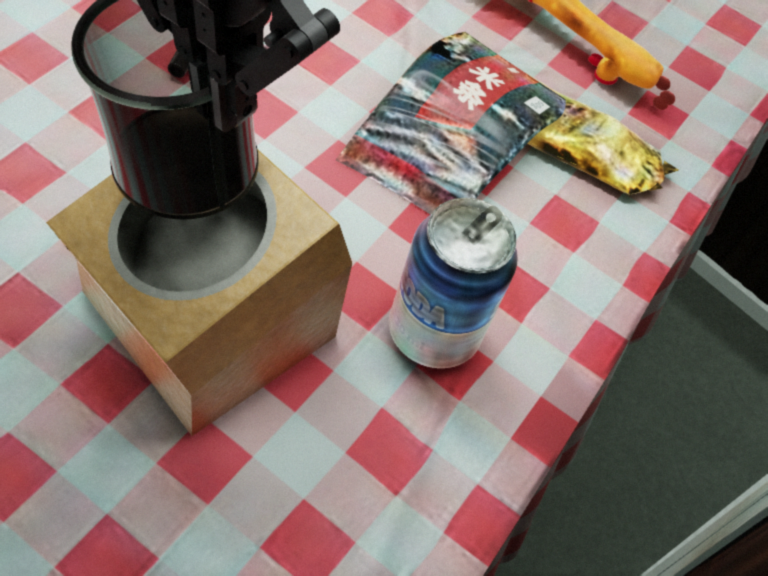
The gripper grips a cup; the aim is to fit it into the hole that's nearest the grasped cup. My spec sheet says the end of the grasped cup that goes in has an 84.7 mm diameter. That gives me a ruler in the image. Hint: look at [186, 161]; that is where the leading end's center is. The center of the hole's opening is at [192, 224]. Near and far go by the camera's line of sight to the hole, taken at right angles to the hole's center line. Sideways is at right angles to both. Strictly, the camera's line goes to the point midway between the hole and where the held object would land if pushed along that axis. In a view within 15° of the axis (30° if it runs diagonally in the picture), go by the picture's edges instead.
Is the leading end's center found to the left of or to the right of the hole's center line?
Right
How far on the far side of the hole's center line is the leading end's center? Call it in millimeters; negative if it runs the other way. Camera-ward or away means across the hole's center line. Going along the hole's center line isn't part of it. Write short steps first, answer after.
Leading end at [186, 161], hole at [192, 224]
Gap along the axis ≈ 15.5 mm
Pushed straight in, it lands at [194, 177]
Its miss has a component of 40.9 px further from the camera
Scale that way ≈ 1.33 px/mm
Offset = 40.9 / 1.33 = 30.8 mm
Answer: 30.8
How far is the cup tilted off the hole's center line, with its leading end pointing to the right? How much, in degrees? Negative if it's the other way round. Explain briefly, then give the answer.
Leading end at [186, 161]
50 mm back along its center line: [175, 101]
If it were straight, that would be at [155, 104]
The difference has a component of 19.3 px to the right
At about 1.89 px/mm, that's 19.3 / 1.89 = 10.2 mm
Its tail end leans asin(10.2 / 50) = 12° that way, so its leading end points to the left
Answer: -12
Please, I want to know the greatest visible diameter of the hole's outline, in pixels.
155
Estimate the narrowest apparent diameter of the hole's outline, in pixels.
122
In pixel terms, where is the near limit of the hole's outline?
[222, 280]
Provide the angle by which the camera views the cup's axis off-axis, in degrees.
40
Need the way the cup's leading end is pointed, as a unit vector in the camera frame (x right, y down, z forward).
[-0.07, 0.53, 0.84]
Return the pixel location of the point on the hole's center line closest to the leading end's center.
[183, 209]
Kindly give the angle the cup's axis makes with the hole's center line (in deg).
12
